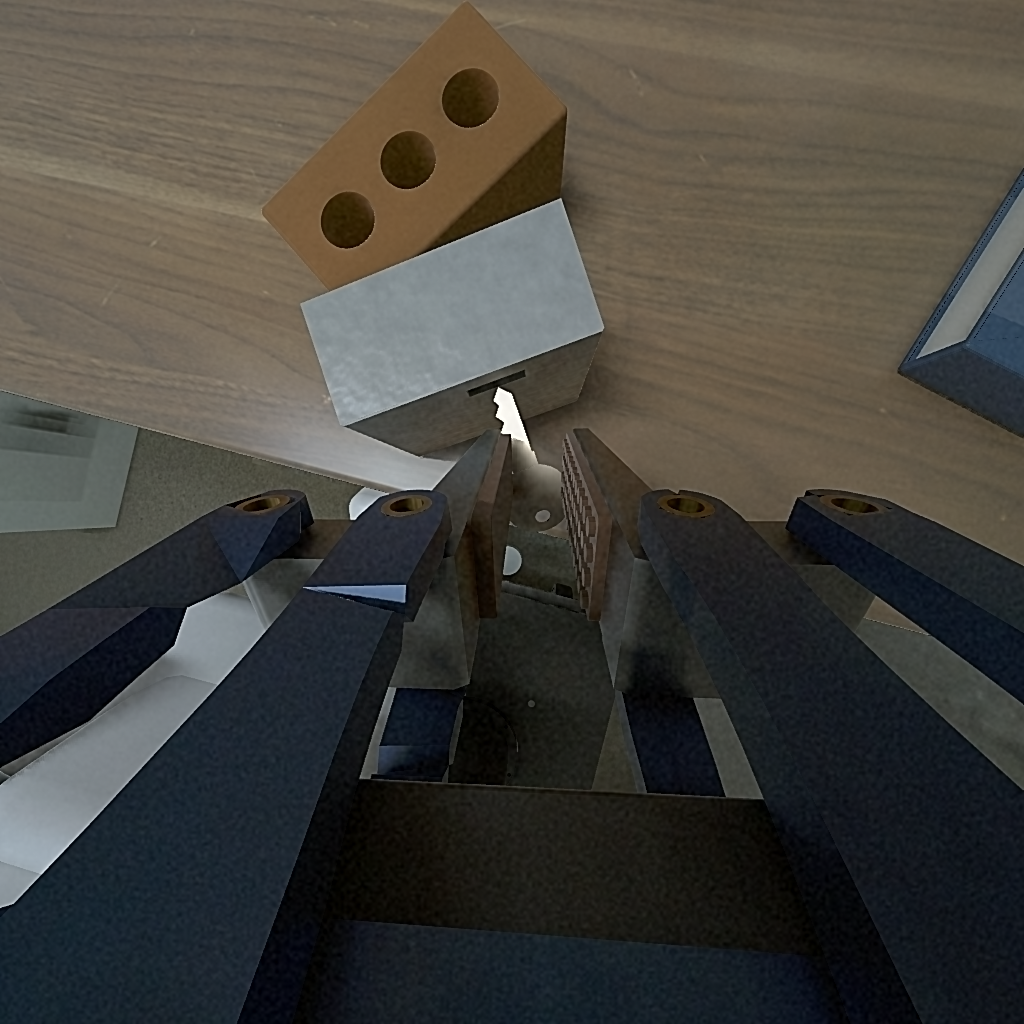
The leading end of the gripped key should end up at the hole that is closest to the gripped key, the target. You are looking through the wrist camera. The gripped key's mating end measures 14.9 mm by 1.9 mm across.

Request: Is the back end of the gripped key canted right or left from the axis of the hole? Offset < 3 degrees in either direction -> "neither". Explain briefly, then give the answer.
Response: Leading end at (499, 388)
30 mm back along its center line: (531, 483)
If it were straight, that would be at (530, 483)
The difference has a component of 0.2 px right
At about 3.29 px/mm, that's 0.2 / 3.29 = 0.1 mm
Its back end leans asin(0.1 / 30) = 0° that way
Final answer: neither
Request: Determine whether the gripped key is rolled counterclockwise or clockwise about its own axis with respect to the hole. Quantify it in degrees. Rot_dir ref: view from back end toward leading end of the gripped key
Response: Counterclockwise, 1 degree
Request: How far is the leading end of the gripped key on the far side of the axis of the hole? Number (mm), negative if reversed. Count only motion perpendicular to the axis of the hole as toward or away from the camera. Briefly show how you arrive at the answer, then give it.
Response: Leading end at (499, 388), hole at (496, 383)
Gap along the axis ≈ 1.6 mm
Pushed straight in, it lands at (497, 383)
Its miss has a component of 0.0 px farther from the camera
Scale that way ≈ 1.25 px/mm
Offset = 0.0 / 1.25 = 0.0 mm
Final answer: 0.0
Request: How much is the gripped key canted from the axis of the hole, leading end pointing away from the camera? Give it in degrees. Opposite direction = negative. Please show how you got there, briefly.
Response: If it were straight, the gripped key would be seen about 70° from end-on
It's seen about 78° from end-on
Its back end leans 78 - 70 = 8° farther from the camera, so its leading end points closer to the camera
Final answer: -8
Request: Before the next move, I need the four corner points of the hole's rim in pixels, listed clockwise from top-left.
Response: (466, 391), (525, 369), (525, 376), (469, 396)
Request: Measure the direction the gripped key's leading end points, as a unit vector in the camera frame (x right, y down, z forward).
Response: [-0.32, -0.94, -0.13]
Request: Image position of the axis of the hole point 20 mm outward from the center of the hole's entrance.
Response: (517, 446)
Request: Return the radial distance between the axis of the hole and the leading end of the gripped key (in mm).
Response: 0.4 mm
